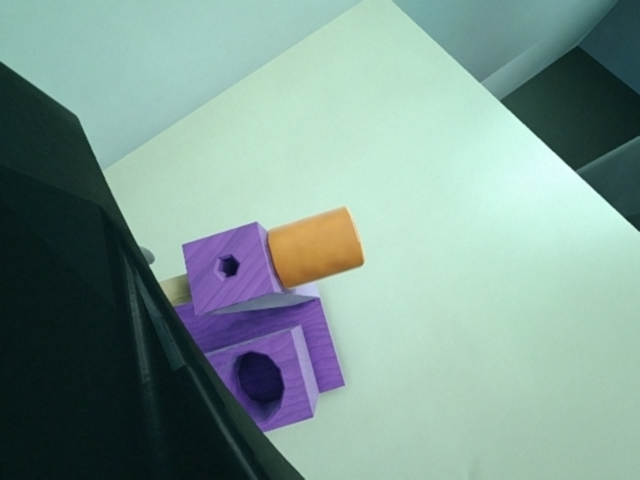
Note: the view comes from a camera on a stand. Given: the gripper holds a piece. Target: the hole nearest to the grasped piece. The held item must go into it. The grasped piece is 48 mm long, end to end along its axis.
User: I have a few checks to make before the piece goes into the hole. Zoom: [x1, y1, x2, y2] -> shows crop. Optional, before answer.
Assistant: [90, 160, 250, 320]
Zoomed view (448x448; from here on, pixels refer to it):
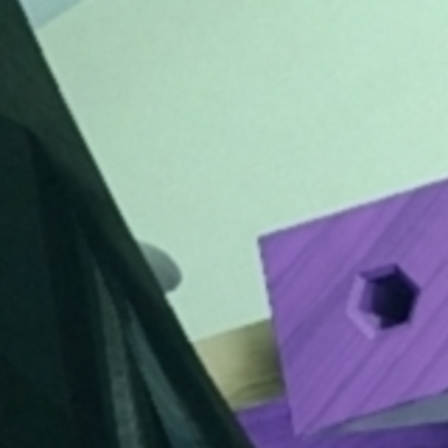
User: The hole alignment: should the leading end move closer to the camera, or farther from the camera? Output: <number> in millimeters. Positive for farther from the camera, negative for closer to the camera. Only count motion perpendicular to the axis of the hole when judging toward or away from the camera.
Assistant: -8.1
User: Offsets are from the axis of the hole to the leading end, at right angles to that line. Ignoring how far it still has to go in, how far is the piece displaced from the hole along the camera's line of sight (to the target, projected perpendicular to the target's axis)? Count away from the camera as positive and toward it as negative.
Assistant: +8.1 mm
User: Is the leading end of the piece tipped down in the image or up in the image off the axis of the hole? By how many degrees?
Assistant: Unclear from this view: somewhere between 13° up and 27° down. A closer look or another angle would help.
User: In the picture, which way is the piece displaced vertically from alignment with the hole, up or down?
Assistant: Down
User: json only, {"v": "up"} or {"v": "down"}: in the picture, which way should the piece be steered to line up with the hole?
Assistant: {"v": "up"}
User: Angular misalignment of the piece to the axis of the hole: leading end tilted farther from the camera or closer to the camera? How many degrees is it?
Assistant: Can't tell exactly from this view: somewhere between 13° closer and 27° farther. I'd look again from closer, or from another side.
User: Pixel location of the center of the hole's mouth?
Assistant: (382, 300)
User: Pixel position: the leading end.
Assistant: (170, 280)
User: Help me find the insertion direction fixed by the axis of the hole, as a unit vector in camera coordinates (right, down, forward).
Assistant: [0.07, 0.21, 0.97]
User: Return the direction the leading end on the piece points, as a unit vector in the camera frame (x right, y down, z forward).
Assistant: [0.11, 0.28, 0.95]
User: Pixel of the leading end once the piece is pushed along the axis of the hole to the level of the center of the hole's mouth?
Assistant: (303, 307)
